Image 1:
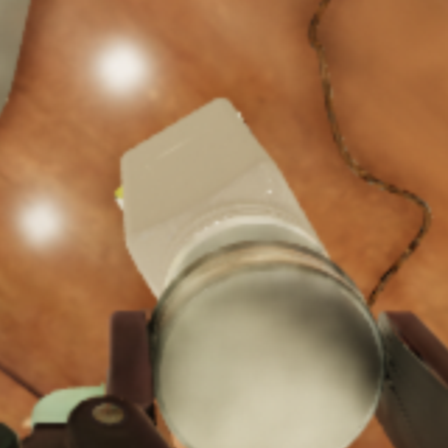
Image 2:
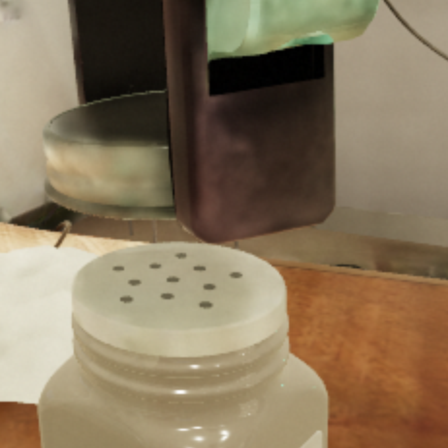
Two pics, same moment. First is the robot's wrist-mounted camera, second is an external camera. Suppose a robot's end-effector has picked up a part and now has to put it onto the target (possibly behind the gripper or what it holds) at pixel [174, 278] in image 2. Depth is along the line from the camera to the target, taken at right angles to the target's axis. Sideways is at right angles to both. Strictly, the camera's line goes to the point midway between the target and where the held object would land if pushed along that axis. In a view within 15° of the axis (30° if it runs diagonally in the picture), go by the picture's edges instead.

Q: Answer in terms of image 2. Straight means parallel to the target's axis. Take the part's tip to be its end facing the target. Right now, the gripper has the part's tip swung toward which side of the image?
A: Right
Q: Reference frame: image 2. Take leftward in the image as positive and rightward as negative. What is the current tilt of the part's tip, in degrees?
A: -2.0°
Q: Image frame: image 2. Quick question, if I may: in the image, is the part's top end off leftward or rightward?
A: It is off 2.0° leftward.
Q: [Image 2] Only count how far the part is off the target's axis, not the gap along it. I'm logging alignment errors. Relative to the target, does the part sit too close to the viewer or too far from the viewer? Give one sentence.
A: It sits too close to the viewer.
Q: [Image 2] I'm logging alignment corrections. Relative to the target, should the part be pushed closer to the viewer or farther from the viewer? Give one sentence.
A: It should be pushed farther from the viewer.
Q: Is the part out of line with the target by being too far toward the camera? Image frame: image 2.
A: Yes
